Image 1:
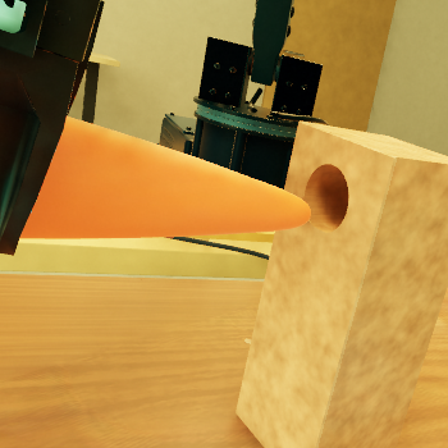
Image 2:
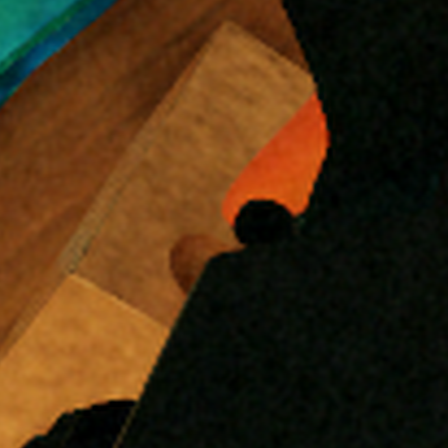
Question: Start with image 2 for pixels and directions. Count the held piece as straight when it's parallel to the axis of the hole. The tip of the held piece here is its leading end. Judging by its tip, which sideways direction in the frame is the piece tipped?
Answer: Left

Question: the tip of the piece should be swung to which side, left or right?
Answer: right

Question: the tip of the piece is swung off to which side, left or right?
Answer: left

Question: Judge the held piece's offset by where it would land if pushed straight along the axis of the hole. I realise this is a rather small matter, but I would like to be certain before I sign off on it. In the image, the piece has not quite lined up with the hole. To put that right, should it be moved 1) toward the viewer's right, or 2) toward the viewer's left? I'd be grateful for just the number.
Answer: 1

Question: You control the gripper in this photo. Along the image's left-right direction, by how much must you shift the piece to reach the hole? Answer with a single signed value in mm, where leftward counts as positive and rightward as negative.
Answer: -5 mm

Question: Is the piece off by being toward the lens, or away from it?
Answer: Away from the lens, 2 mm.

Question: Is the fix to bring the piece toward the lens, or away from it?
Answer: Toward the lens, 2 mm.

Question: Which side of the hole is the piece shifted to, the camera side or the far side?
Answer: The far side, 2 mm.
